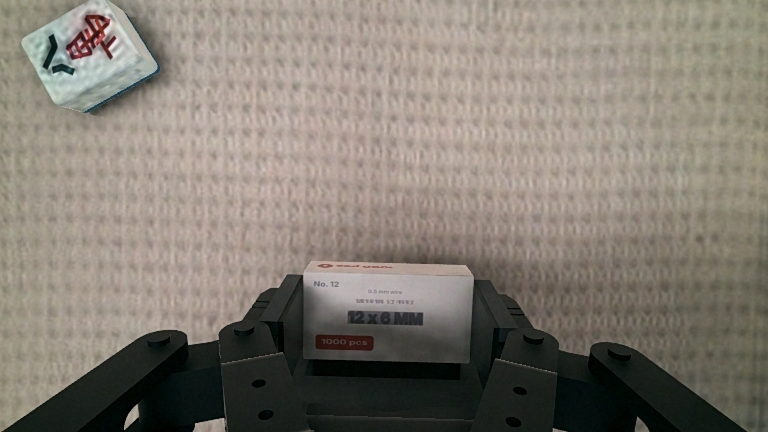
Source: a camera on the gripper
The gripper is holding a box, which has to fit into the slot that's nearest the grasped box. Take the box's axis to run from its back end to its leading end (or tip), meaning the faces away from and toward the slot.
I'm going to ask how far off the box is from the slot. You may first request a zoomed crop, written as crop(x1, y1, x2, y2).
crop(230, 132, 530, 432)
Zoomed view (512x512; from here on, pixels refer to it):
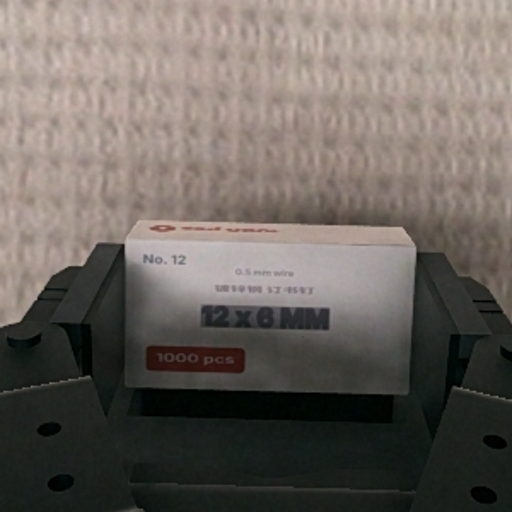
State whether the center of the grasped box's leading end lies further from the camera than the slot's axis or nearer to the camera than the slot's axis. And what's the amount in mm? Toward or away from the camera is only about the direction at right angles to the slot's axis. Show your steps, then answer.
Leading end at [266, 375], slot at [267, 395]
Gap along the axis ≈ 7.2 mm
Pushed straight in, it lands at [265, 405]
Its miss has a component of 10.2 px nearer to the camera
Scale that way ≈ 2.91 px/mm
Offset = 10.2 / 2.91 = 3.5 mm
=> Nearer, 3.5 mm
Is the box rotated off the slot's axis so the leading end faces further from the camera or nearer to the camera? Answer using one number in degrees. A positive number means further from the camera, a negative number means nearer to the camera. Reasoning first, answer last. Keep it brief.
If it were straight, the box would be seen about 57° from end-on
It's seen about 65° from end-on
Its back end leans 65 - 57 = 8° further from the camera, so its leading end points nearer to the camera
=> -8
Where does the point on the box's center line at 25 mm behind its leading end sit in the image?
[270, 256]
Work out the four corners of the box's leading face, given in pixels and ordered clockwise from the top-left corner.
[137, 356], [396, 363], [409, 396], [124, 388]
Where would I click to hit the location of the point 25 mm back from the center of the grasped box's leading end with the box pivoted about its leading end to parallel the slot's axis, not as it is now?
[269, 262]
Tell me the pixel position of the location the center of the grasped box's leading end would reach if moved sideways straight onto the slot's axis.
[268, 365]
